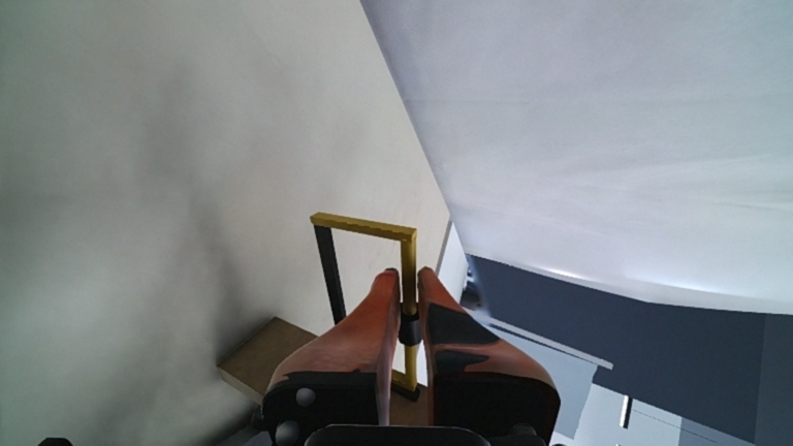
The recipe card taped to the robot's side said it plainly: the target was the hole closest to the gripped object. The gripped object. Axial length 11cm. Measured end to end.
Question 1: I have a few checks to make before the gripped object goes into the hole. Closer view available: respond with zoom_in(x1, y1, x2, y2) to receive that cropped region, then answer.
zoom_in(260, 196, 510, 446)
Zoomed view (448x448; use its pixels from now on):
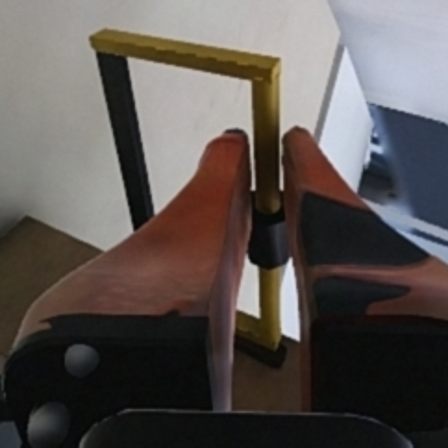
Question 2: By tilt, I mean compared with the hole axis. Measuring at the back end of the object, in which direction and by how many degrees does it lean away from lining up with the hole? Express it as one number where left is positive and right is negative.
+4.6°
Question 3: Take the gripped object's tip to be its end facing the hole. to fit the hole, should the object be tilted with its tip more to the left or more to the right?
left
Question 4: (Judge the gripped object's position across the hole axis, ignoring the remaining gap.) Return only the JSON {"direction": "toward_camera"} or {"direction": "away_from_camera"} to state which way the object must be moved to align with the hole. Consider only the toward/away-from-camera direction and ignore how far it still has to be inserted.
{"direction": "toward_camera"}
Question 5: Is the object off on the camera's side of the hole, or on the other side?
the other side
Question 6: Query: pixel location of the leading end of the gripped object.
(208, 312)
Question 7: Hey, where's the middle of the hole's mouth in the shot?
(211, 323)
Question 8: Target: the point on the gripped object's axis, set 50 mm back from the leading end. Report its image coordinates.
(196, 214)
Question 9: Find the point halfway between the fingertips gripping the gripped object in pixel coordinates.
(265, 157)
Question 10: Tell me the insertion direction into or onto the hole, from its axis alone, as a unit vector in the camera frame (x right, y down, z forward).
[-0.04, 0.90, 0.42]
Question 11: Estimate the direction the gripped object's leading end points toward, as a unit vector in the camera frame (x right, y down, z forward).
[0.04, 0.89, 0.45]
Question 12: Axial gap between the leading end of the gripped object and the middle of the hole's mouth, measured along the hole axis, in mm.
2 mm
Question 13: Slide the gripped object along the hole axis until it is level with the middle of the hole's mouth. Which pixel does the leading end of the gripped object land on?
(208, 317)
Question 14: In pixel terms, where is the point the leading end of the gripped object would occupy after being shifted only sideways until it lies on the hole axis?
(211, 319)
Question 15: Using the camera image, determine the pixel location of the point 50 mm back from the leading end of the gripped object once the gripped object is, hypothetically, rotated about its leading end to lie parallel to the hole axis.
(209, 211)
